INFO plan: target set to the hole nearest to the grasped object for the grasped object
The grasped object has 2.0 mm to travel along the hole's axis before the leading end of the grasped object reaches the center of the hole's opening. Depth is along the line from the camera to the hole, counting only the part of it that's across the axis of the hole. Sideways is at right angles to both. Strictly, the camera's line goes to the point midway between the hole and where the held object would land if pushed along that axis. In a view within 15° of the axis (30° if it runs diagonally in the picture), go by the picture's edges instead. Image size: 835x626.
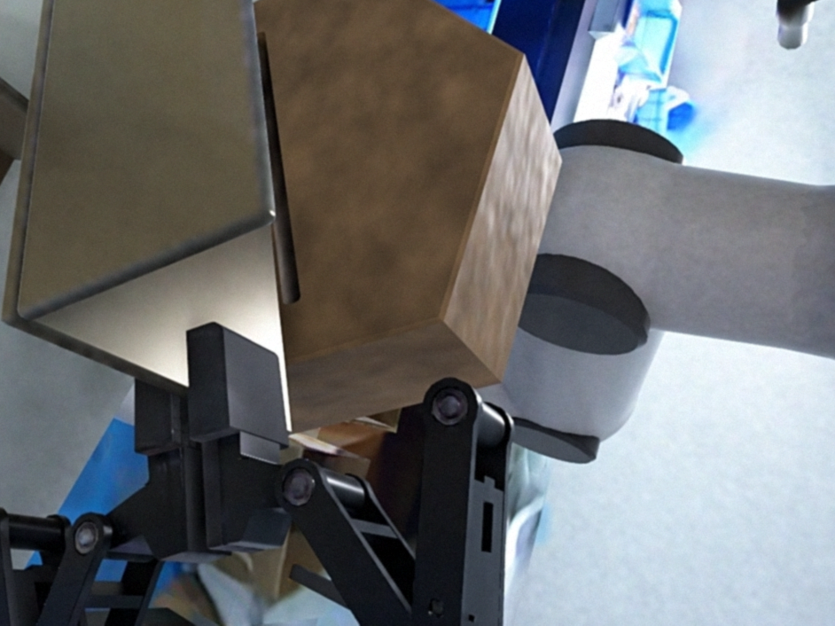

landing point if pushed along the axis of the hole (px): [273, 263]
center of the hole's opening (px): [273, 152]
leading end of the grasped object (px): [269, 260]
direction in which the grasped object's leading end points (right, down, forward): [0.52, 0.45, 0.73]
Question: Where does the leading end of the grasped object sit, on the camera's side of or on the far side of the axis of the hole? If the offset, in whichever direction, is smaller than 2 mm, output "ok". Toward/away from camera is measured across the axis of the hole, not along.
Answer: camera's side
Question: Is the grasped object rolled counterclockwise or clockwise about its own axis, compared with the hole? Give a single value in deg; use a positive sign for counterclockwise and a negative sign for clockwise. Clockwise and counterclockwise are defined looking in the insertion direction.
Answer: 0
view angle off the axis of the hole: 42 degrees
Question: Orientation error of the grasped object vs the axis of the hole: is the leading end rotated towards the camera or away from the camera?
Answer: towards
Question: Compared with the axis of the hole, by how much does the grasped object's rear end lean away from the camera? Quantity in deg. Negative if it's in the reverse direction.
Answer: +4
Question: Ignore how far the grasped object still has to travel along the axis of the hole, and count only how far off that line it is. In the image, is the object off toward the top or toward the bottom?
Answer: Bottom
